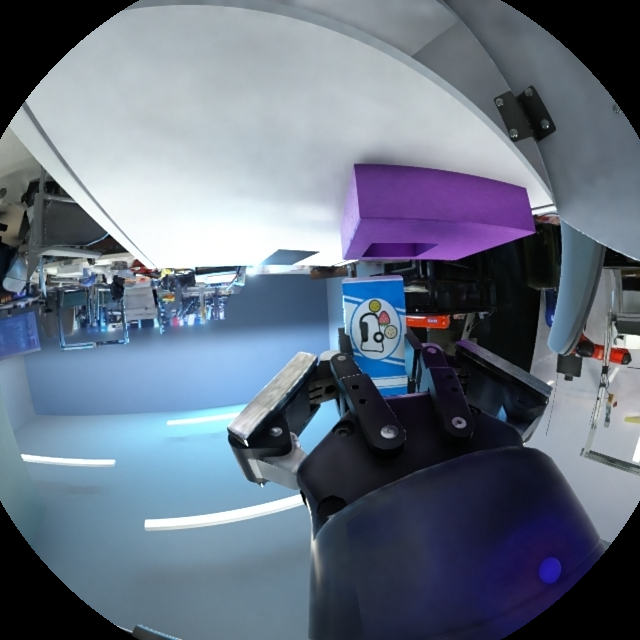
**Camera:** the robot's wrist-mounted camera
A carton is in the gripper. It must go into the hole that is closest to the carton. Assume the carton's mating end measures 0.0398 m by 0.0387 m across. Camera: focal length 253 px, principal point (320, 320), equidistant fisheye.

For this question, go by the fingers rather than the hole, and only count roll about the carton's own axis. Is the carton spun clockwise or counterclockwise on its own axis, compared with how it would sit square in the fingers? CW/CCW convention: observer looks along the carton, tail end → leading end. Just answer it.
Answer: counterclockwise
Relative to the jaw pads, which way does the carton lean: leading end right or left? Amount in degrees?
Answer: 1 deg left
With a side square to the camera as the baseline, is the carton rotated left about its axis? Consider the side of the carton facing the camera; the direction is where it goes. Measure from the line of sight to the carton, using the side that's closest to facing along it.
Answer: no
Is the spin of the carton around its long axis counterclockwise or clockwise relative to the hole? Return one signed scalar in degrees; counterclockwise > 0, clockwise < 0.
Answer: 6
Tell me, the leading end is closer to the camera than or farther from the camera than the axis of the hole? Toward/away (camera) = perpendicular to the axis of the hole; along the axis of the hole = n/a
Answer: farther
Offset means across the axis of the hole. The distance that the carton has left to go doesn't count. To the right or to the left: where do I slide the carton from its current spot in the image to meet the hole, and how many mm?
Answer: To the right, 19.7 mm
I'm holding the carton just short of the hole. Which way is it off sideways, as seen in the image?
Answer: Left.
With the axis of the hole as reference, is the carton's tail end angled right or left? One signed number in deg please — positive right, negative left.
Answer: 1
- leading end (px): (370, 279)
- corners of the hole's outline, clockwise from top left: (372, 242), (441, 243), (416, 256), (360, 257)
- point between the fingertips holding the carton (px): (371, 336)
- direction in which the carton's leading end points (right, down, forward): [-0.08, -1.00, -0.06]
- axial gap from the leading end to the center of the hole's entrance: 16.6 mm
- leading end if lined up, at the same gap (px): (399, 276)
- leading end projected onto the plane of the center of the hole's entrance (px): (368, 255)
